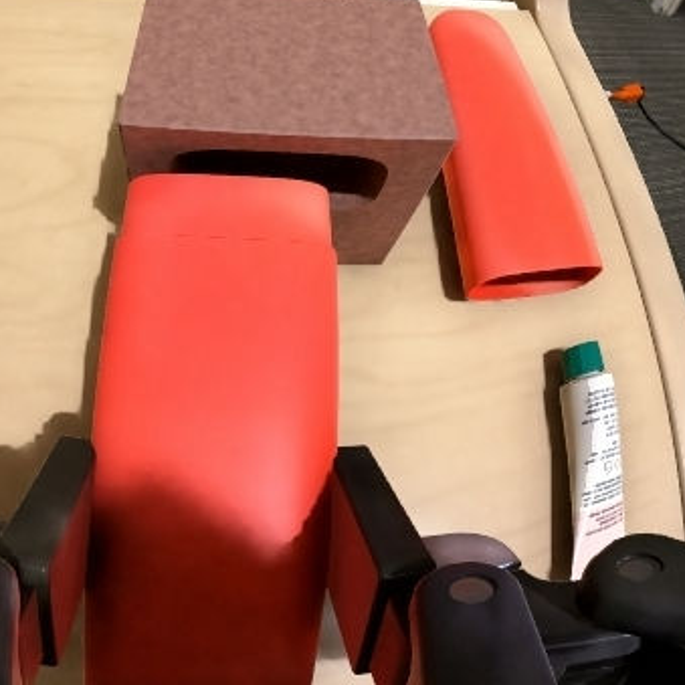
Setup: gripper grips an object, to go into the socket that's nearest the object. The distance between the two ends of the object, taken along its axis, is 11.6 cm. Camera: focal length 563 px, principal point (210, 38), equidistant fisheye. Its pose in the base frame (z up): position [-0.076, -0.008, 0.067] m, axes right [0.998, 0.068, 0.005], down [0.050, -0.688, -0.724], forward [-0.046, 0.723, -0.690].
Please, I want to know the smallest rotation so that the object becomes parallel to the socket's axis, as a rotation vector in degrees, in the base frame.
[-2, 0, 0]
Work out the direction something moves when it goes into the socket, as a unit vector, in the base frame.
[0.00, 1.00, 0.00]
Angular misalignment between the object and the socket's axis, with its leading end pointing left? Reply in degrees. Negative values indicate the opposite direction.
0
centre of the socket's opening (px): (278, 183)
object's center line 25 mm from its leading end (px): (222, 313)
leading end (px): (228, 196)
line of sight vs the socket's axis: 58 degrees
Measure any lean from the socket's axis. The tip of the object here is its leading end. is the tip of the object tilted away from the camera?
no
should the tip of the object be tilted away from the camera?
yes
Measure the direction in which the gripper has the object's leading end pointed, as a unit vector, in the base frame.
[-0.01, 1.00, 0.04]
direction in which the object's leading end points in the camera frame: [0.06, -0.71, 0.70]
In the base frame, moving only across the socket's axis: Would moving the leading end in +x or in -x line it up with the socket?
+x
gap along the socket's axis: 3.9 mm
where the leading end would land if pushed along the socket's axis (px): (229, 180)
